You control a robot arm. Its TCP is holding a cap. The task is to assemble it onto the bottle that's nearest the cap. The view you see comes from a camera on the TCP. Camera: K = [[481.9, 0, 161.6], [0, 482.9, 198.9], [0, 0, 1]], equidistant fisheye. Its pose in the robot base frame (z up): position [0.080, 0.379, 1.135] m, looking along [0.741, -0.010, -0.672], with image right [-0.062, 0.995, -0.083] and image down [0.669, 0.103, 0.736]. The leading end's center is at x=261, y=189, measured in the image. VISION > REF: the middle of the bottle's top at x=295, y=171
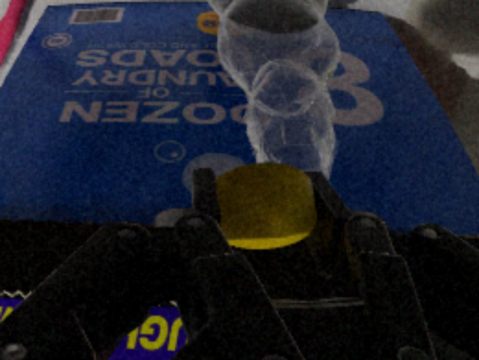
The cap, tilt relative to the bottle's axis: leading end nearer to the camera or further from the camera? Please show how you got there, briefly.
Leading end at x=261, y=189
10 mm back along its center line: x=263, y=215
If it were straight, that would be at x=262, y=211
The difference has a component of 4.8 px further from the camera
At about 1.98 px/mm, that's 4.8 / 1.98 = 2.4 mm
Its tail end leans asin(2.4 / 10) = 14° that way, so its leading end points nearer to the camera
Answer: Nearer
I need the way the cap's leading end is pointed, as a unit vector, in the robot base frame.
[-0.22, -0.09, -0.97]
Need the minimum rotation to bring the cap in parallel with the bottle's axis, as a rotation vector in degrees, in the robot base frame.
[5, -13, 0]
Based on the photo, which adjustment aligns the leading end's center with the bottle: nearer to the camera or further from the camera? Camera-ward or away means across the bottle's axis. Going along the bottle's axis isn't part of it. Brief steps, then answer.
Leading end at x=261, y=189, bottle at x=295, y=171
Gap along the axis ≈ 19.3 mm
Pushed straight on, it lands at x=257, y=151
Its miss has a component of 24.2 px nearer to the camera
Scale that way ≈ 1.93 px/mm
Offset = 24.2 / 1.93 = 12.5 mm
Answer: Further
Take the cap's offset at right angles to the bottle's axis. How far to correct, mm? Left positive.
-13.4 mm
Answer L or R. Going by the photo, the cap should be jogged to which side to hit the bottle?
R
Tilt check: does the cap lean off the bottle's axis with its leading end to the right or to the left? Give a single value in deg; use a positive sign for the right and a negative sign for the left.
-1
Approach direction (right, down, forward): [0.08, -0.74, 0.67]
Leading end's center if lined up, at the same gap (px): x=301, y=208
